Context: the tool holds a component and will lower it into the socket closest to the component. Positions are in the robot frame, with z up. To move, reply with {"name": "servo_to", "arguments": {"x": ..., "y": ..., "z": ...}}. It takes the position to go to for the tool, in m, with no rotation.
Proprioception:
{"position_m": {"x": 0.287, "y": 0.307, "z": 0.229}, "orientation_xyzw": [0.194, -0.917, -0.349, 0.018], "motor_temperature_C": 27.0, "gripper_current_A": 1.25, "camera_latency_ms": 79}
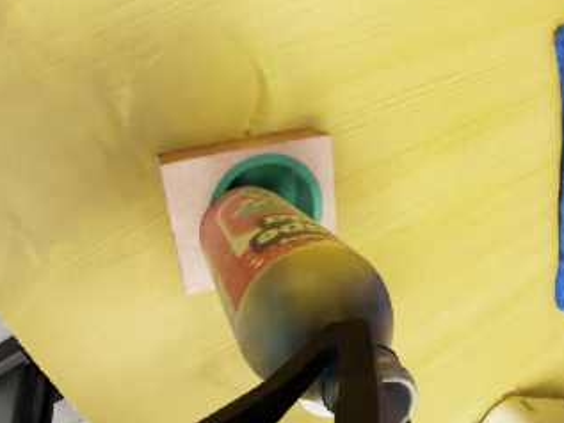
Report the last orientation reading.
[0.194, -0.917, -0.349, 0.018]
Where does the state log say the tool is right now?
{"x": 0.287, "y": 0.307, "z": 0.229}
